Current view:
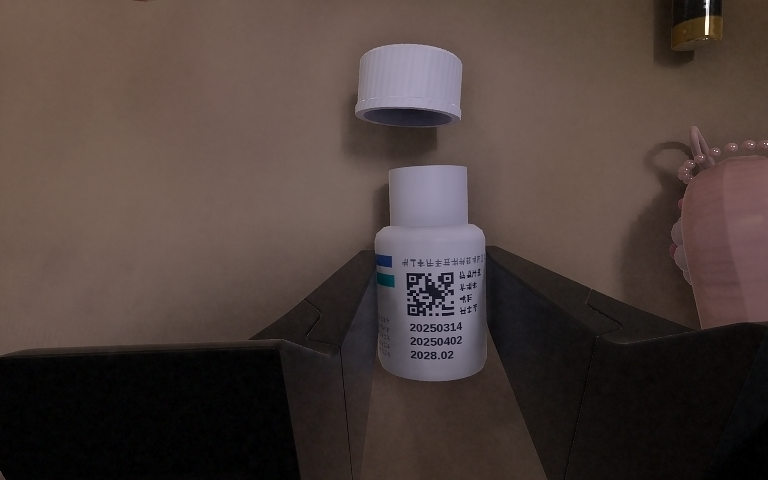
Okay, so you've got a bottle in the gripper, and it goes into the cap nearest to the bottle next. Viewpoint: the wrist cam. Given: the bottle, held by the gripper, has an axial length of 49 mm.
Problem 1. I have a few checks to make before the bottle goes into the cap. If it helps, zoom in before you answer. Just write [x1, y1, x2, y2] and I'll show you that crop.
[210, 10, 630, 430]
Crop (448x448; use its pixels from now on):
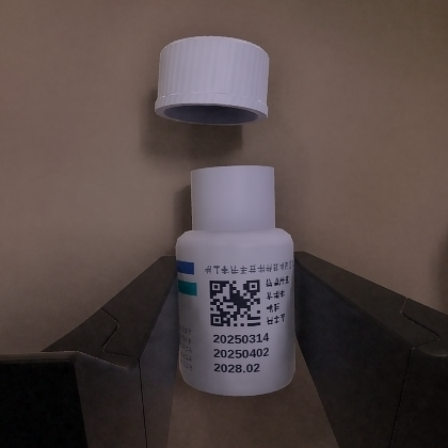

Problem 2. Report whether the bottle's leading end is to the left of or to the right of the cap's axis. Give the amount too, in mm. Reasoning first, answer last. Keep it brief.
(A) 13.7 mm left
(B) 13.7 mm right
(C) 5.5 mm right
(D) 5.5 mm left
Leading end at (231, 170), cap at (210, 115)
Gap along the axis ≈ 11.5 mm
Pushed straight in, it lands at (235, 118)
Its miss has a component of 24.8 px to the right
Scale that way ≈ 4.47 px/mm
Offset = 24.8 / 4.47 = 5.5 mm
So: C

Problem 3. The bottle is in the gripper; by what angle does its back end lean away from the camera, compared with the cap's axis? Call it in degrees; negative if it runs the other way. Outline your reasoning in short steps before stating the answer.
If it were straight, the bottle would be seen about 86° from end-on
It's seen about 85° from end-on
Its back end leans 86 - 85 = 1° nearer to the camera, so its leading end points further from the camera
So: -1

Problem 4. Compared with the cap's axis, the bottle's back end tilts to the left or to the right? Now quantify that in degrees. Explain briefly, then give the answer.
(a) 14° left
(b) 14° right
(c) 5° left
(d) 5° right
Leading end at (231, 170)
30 mm back along its center line: (235, 299)
If it were straight, that would be at (223, 298)
The difference has a component of 11.7 px to the right
At about 4.28 px/mm, that's 11.7 / 4.28 = 2.7 mm
Its back end leans asin(2.7 / 30) = 5° that way, so its leading end points to the left
So: d

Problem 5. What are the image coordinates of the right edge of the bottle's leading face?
(273, 168)

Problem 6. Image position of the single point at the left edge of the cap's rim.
(163, 113)

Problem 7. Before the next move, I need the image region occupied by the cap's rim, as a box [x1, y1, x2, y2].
[163, 105, 258, 124]

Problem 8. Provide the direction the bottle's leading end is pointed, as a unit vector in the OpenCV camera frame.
[-0.03, -1.00, -0.07]
